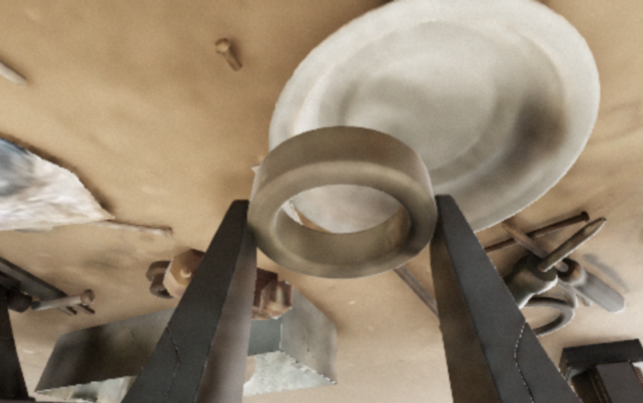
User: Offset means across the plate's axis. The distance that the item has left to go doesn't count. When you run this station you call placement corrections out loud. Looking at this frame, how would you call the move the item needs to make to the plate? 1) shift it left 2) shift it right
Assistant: 2
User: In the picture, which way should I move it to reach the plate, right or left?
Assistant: right
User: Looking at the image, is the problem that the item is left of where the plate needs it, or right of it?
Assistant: It's left of it.
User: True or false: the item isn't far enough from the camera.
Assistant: True
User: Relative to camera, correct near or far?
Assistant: Far
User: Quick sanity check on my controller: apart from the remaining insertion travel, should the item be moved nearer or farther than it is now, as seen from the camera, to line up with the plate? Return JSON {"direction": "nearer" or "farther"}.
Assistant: {"direction": "farther"}
